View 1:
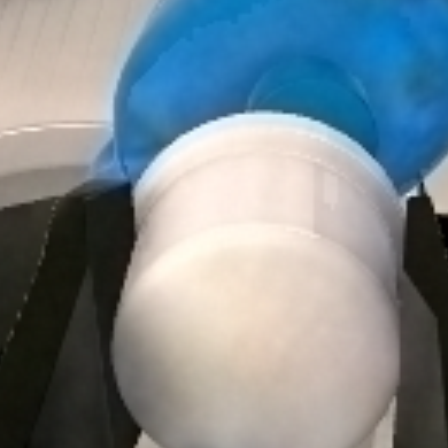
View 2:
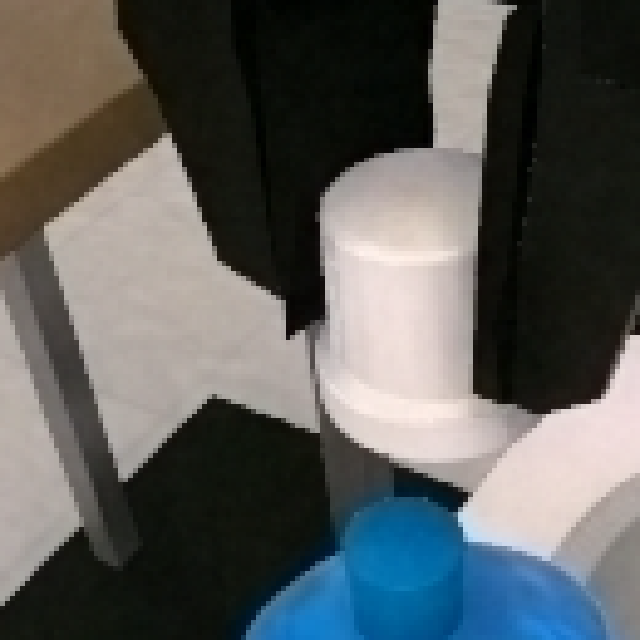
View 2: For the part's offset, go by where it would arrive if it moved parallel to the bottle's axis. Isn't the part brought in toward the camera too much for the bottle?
Yes
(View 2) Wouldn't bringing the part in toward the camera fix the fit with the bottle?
No
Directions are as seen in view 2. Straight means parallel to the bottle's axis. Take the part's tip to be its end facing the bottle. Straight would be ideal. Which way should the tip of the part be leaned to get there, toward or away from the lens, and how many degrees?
Toward the lens, 1.6°
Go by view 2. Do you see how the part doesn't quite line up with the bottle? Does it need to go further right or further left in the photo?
It needs to go further left.
